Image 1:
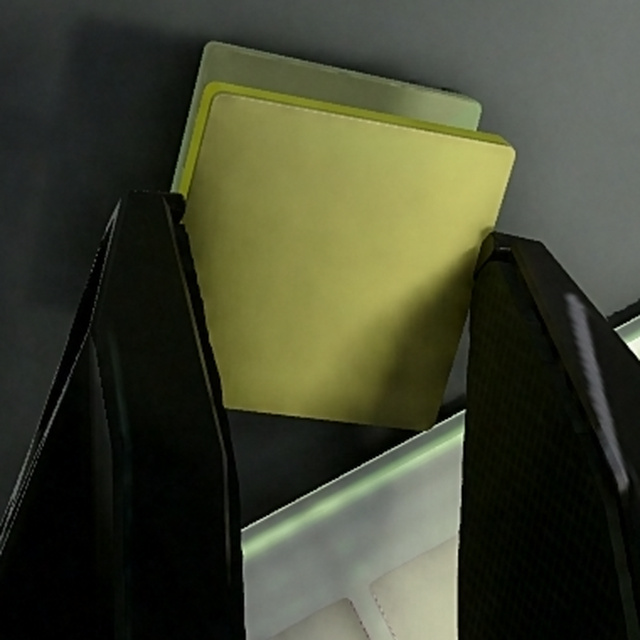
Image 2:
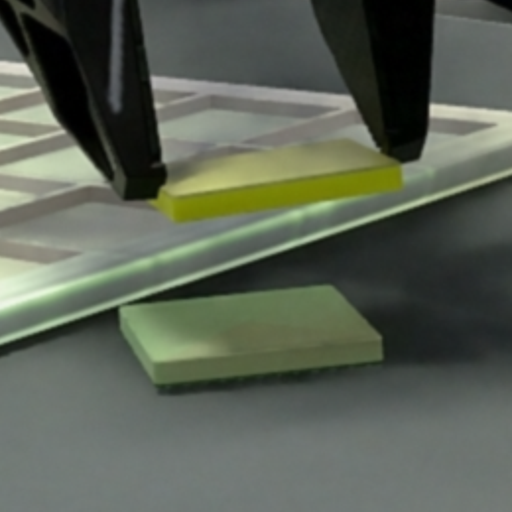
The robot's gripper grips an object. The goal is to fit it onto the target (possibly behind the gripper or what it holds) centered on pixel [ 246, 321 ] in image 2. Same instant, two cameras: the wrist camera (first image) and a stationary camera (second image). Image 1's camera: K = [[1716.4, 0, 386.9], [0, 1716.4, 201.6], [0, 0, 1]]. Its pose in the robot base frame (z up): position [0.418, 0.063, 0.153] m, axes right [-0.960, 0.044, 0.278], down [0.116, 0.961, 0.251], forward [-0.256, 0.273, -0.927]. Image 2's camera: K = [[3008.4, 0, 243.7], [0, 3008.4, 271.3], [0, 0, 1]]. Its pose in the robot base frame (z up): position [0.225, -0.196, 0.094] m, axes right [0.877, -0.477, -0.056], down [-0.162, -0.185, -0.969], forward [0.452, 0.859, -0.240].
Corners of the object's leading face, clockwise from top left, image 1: [206, 79], [505, 136], [421, 417], [130, 382]
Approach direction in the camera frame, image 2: [0.06, 0.97, 0.24]
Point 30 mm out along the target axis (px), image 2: [232, 69]
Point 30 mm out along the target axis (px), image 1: [410, 313]
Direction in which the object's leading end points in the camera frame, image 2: [0.12, 0.98, 0.17]
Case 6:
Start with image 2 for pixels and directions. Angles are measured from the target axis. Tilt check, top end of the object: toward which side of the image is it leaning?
Left
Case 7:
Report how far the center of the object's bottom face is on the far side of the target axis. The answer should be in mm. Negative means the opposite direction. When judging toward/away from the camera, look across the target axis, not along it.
1.2
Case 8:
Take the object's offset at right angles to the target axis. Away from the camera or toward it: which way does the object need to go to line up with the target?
toward
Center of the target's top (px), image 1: [316, 212]
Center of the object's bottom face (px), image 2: [267, 192]
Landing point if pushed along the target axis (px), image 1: [280, 212]
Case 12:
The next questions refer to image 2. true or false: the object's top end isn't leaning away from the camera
false
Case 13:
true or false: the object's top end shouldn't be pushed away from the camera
true
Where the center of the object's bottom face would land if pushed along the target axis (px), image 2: [274, 317]
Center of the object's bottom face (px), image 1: [320, 257]
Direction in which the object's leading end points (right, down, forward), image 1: [-0.30, -0.33, 0.89]
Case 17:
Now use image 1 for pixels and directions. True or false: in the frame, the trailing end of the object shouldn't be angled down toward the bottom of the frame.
True
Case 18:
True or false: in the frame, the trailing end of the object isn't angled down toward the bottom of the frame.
False
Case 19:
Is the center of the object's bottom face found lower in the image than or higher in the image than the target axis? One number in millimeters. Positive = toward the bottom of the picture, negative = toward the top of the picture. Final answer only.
-0.4
